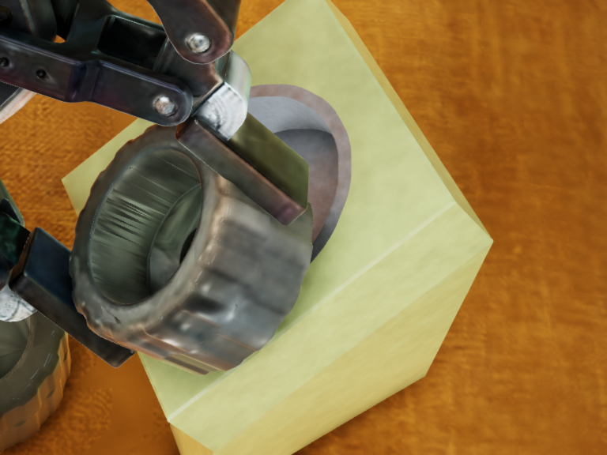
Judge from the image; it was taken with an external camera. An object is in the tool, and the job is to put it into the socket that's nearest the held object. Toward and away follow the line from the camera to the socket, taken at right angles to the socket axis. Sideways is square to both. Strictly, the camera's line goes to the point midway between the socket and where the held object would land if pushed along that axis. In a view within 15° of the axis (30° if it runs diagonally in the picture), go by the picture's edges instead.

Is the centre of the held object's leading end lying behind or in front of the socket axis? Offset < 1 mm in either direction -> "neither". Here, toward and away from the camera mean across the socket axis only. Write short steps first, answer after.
Leading end at [229, 264], socket at [236, 198]
Gap along the axis ≈ 8.7 mm
Pushed straight in, it lands at [247, 279]
Its miss has a component of 60.5 px toward the viewer
Scale that way ≈ 2.7 px/mm
Offset = 60.5 / 2.7 = 22.4 mm
Answer: In front
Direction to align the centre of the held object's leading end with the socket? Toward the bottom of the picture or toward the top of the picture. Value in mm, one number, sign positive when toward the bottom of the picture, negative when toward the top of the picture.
-14.7
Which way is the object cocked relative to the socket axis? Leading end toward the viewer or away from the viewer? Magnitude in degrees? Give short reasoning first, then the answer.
Leading end at [229, 264]
30 mm back along its center line: [145, 226]
If it were straight, that would be at [165, 212]
The difference has a component of 8.9 px away from the viewer
At about 2.79 px/mm, that's 8.9 / 2.79 = 3.2 mm
Its back end leans asin(3.2 / 30) = 6° that way, so its leading end points toward the viewer
Answer: 6° toward
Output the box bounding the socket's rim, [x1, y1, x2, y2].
[138, 96, 338, 305]
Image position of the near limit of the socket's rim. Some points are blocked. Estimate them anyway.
[304, 254]
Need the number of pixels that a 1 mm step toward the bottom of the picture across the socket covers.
3.7
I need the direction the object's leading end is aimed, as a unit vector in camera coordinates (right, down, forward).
[0.68, 0.34, 0.65]
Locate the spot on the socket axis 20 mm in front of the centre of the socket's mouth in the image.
[195, 163]
